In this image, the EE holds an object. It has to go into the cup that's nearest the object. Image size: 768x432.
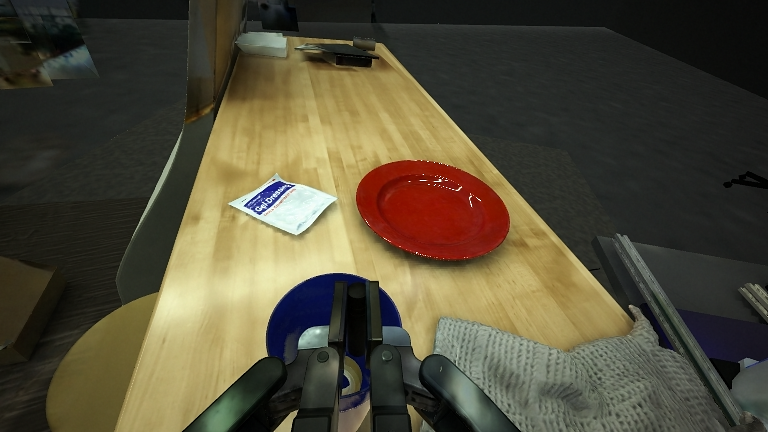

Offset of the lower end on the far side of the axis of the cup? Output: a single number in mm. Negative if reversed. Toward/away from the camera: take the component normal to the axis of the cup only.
-20
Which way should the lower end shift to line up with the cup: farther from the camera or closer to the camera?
Farther
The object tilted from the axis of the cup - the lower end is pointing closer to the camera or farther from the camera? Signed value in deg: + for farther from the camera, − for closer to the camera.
-8
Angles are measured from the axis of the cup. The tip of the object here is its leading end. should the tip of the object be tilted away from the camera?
yes
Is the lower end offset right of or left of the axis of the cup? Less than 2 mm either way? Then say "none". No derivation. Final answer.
Right
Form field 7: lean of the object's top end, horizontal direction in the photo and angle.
Left, 4°
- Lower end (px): (357, 347)
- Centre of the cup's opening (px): (336, 325)
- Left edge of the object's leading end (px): (347, 347)
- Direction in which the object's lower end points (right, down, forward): [-0.05, 0.83, 0.55]
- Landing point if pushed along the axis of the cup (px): (356, 357)
